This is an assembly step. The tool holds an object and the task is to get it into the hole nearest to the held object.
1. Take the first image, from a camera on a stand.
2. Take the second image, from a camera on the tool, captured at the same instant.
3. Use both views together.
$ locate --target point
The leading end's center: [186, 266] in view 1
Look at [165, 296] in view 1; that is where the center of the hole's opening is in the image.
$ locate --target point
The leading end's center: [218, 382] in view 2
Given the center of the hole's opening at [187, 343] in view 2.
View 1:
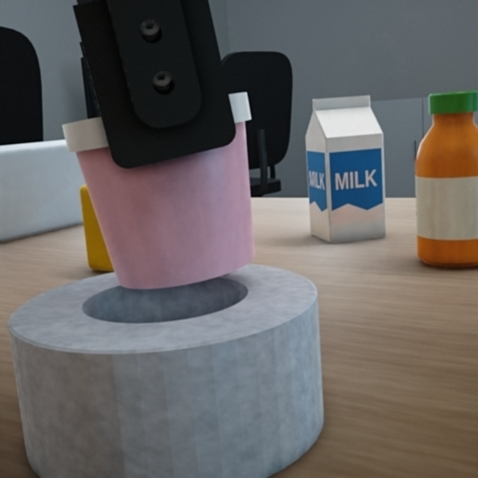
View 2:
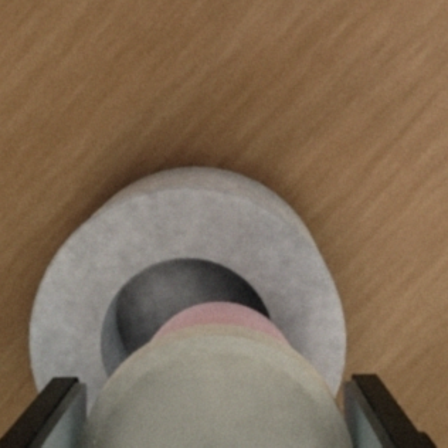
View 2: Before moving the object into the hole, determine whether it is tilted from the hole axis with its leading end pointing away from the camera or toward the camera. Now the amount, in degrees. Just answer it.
away, 5.9°
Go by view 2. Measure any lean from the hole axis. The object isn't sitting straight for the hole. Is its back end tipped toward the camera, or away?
Toward
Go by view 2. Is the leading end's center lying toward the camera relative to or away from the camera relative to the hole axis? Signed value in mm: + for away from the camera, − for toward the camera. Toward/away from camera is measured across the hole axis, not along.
7
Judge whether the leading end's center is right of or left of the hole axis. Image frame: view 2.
right
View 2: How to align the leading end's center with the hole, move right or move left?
left
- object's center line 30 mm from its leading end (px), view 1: [168, 173]
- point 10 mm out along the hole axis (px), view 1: [162, 264]
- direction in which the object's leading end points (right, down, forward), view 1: [0.17, 0.97, 0.19]
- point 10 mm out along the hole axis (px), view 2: [184, 359]
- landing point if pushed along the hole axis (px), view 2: [219, 371]
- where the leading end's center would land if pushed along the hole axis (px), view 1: [188, 286]
